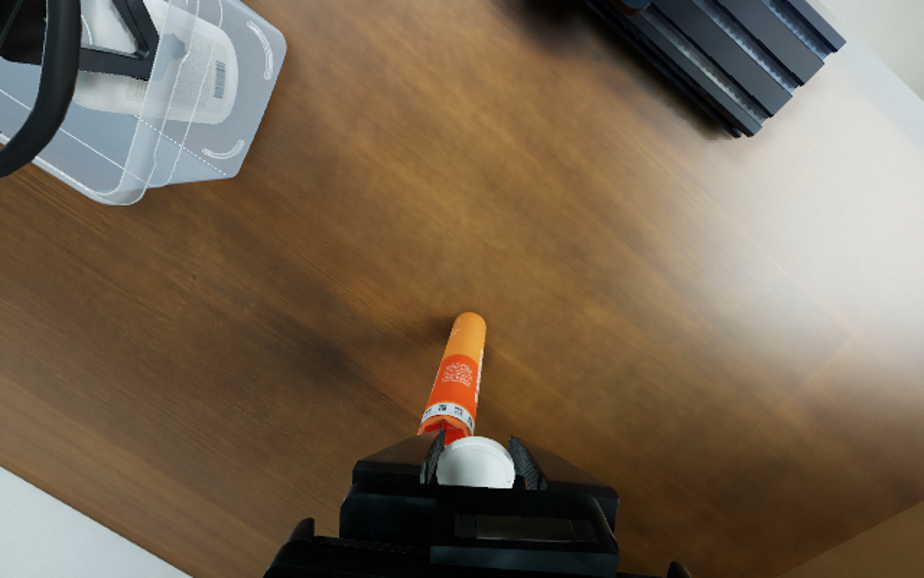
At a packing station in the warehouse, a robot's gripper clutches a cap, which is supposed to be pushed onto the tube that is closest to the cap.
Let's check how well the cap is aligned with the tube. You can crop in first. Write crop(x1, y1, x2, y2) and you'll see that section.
crop(370, 360, 570, 560)
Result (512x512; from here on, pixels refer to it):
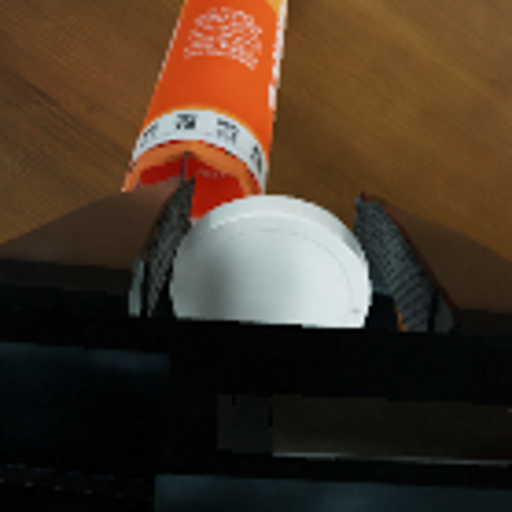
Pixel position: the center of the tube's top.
[189, 211]
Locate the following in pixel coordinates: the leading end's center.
[270, 274]
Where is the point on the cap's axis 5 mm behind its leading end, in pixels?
[270, 297]
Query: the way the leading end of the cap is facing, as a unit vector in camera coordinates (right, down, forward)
[0.04, -0.29, 0.96]
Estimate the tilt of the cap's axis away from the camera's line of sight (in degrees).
43°
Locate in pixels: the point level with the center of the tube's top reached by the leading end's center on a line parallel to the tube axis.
[276, 212]
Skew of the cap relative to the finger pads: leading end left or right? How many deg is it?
Unclear from this view: probably between 26° left and 4° right. I'd look again from closer, or from another side.
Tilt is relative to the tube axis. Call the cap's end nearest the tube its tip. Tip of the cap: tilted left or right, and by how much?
Left by 4°
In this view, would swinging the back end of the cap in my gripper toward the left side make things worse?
No
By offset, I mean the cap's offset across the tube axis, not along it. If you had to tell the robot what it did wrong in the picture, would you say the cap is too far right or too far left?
I'd say it's too far right.
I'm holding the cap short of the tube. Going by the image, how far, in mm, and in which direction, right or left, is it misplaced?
16.4 mm, right
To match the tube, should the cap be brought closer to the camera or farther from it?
Farther
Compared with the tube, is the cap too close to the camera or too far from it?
Too close
